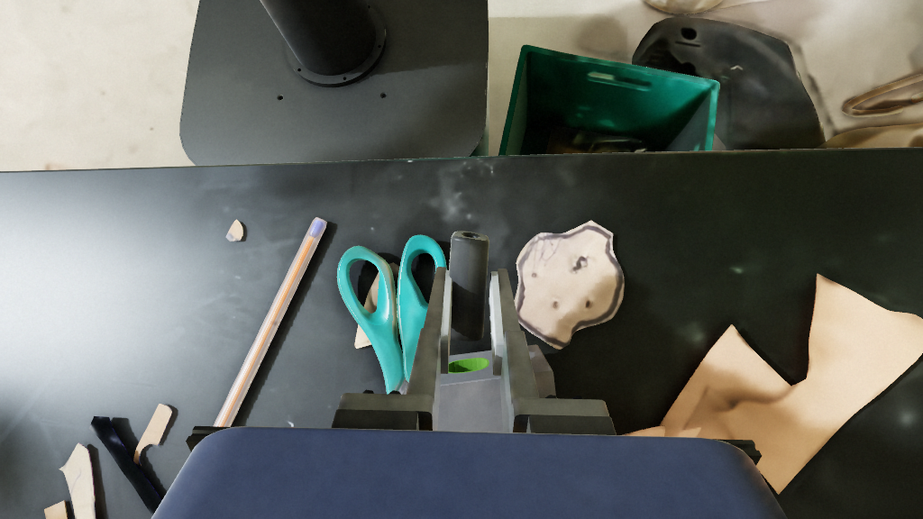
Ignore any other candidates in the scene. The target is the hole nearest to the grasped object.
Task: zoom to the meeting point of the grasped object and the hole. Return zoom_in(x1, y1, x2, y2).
zoom_in(360, 210, 610, 460)
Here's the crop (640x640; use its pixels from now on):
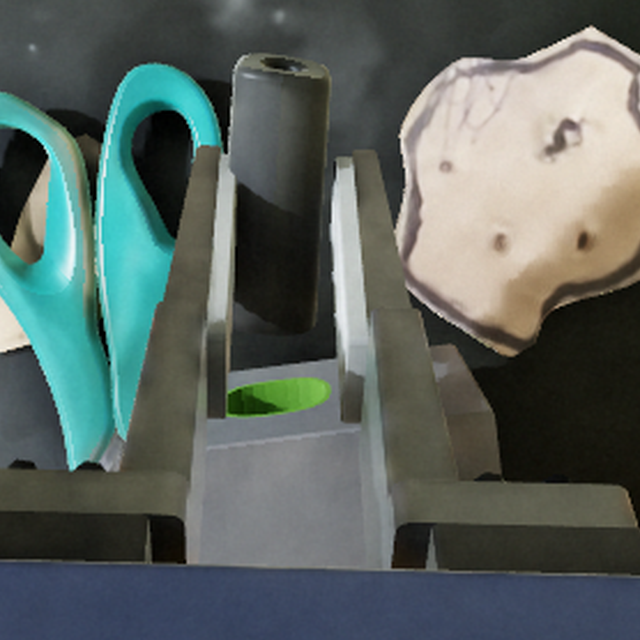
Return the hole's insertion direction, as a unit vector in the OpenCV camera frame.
[0.13, 0.99, 0.10]
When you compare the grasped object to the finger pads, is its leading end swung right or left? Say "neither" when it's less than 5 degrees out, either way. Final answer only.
neither
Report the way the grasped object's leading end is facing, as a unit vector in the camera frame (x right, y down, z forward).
[-0.07, 0.94, 0.33]
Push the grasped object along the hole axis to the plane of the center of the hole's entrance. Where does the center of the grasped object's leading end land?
[278, 406]
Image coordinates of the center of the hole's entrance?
[274, 396]
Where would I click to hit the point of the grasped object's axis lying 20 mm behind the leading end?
[274, 217]
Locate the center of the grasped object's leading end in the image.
[266, 315]
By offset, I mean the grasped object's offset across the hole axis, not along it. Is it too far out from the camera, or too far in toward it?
Too far in toward the camera, 5.7 mm.
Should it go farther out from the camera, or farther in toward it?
Farther out from the camera, 5.7 mm.
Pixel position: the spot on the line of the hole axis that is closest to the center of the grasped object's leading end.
[262, 307]
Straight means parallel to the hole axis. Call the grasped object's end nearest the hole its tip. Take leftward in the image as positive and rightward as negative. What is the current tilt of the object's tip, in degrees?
11°
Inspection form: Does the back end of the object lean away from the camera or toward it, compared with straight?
The back end leans 14° toward the camera.
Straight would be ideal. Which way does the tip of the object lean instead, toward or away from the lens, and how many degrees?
Away from the lens, 14°
